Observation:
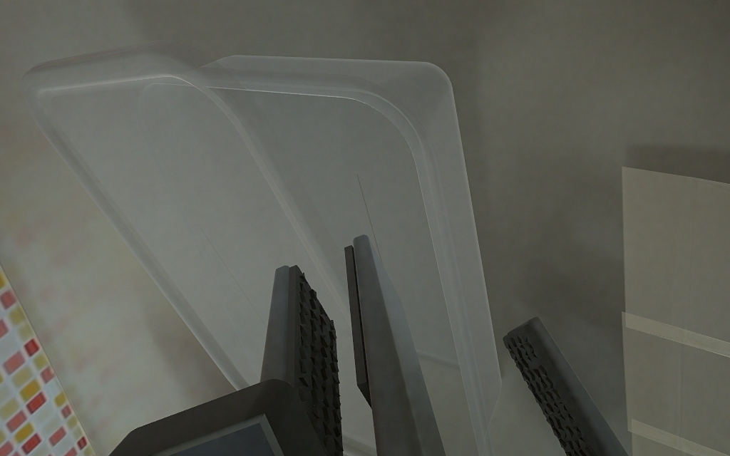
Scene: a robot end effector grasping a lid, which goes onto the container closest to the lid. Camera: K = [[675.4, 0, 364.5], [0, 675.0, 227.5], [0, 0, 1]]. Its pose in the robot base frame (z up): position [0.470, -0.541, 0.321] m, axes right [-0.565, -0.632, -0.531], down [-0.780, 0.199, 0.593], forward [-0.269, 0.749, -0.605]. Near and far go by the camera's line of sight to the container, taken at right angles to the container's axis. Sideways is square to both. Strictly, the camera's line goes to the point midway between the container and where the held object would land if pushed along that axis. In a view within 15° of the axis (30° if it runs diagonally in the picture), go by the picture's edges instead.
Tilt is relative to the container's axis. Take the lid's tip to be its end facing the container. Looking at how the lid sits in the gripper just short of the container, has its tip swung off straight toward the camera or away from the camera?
Its tip has swung 6° toward the camera.
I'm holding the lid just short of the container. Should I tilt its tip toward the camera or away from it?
Away from the camera.
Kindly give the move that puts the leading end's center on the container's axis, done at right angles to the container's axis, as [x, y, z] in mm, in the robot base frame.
[-19.4, -5.0, 0.0]
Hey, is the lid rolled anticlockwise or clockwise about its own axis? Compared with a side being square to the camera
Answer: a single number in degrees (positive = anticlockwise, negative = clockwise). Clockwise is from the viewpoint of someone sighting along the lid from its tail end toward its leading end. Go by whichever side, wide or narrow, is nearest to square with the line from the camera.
-32
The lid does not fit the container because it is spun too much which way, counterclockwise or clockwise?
counterclockwise
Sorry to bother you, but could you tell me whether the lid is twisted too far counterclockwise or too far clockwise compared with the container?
Counterclockwise
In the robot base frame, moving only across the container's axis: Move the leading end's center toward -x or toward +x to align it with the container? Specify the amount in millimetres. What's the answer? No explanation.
19 mm -x
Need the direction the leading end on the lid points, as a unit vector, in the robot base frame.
[0.03, -0.10, -0.99]
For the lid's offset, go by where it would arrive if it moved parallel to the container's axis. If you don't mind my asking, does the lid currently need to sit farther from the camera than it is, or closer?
farther
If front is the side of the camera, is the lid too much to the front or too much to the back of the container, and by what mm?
Too much to the front, 1 mm.
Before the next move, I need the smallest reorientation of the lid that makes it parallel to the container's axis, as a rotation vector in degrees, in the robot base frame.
[6, 2, 0]
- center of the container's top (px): [316, 297]
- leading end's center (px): [245, 287]
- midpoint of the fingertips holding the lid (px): [339, 288]
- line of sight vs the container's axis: 60°
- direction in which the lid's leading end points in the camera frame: [0.58, -0.63, 0.52]
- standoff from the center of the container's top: 16 mm
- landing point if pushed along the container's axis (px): [274, 257]
